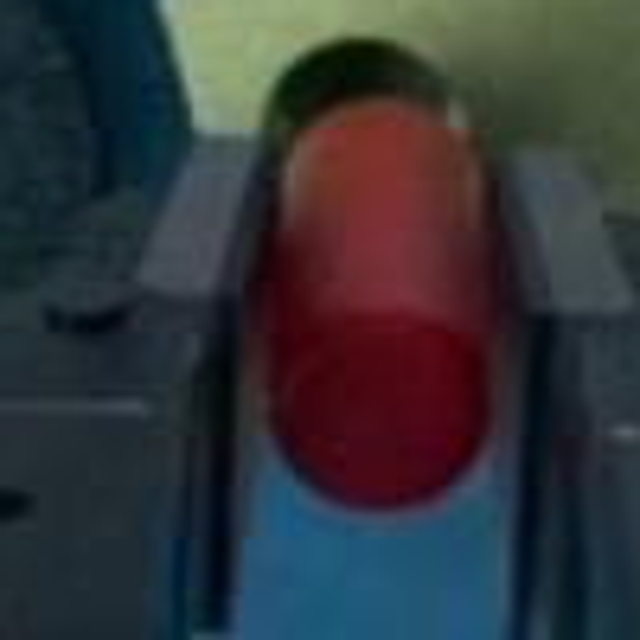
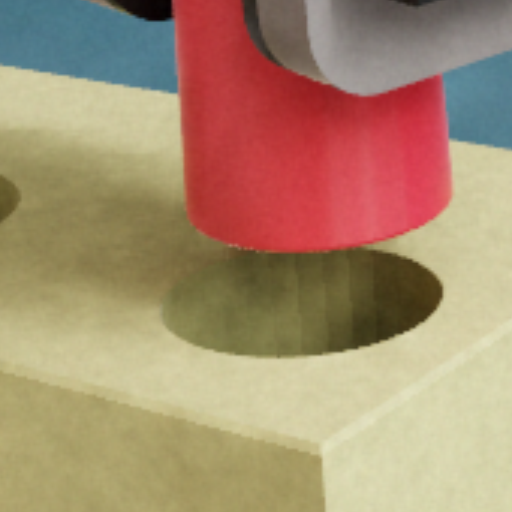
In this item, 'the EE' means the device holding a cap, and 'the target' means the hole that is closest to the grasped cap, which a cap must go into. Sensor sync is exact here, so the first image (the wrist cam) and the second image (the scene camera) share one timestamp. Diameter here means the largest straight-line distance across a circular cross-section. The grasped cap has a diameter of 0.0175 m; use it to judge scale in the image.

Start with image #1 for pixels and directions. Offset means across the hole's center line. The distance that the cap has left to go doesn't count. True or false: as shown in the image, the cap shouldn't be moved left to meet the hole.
False

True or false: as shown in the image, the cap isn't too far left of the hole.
True

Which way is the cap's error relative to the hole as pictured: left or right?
Right

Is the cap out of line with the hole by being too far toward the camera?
No
